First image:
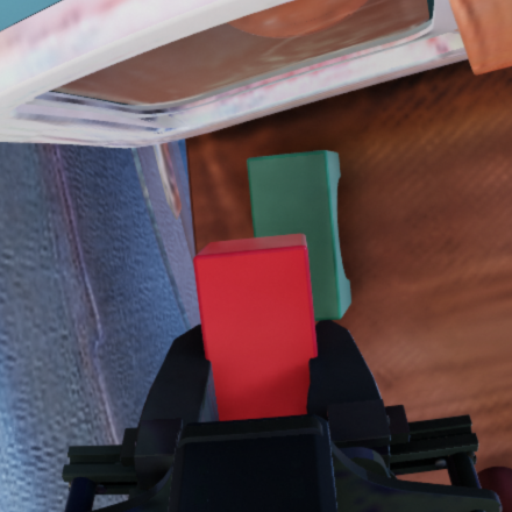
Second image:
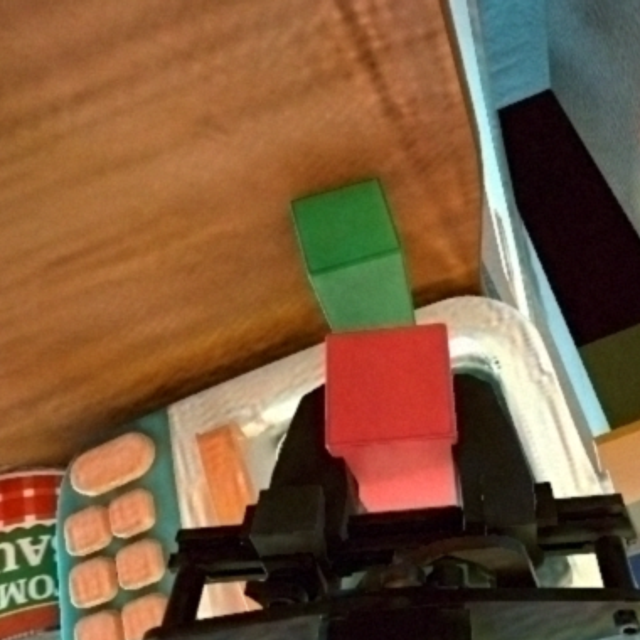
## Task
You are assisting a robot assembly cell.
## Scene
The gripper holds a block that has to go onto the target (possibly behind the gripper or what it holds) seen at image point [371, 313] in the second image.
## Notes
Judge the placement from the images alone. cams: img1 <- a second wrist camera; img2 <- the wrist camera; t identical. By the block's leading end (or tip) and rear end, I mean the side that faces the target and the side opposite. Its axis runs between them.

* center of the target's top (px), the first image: [293, 238]
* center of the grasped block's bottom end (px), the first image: [266, 334]
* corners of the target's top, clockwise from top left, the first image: [244, 157], [327, 148], [342, 320], [261, 324]
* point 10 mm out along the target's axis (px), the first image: [287, 241]
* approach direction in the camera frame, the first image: [0.22, -0.09, 0.97]
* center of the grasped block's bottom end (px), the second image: [399, 380]
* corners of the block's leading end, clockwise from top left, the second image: [324, 332], [446, 320], [455, 415], [365, 423]
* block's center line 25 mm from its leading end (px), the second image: [404, 463]
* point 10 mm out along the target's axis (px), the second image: [378, 338]
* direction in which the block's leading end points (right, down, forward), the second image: [-0.07, -0.91, 0.40]
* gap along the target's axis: 38.5 mm
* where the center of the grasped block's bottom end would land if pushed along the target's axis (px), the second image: [366, 269]
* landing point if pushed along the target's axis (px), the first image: [293, 308]
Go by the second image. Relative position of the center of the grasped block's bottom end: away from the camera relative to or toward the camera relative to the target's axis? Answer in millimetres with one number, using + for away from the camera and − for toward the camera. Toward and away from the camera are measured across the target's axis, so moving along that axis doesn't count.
-25.3
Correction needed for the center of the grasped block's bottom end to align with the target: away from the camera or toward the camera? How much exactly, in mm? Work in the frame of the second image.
away, 25.3 mm
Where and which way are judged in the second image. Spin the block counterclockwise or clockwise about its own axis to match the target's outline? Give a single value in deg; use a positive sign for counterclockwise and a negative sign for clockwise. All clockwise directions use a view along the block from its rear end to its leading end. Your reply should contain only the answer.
0
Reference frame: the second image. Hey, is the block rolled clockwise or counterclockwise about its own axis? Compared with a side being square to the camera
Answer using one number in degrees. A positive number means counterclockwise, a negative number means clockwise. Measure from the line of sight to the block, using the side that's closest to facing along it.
5
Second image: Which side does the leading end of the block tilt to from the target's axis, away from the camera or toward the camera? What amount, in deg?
away, 2°
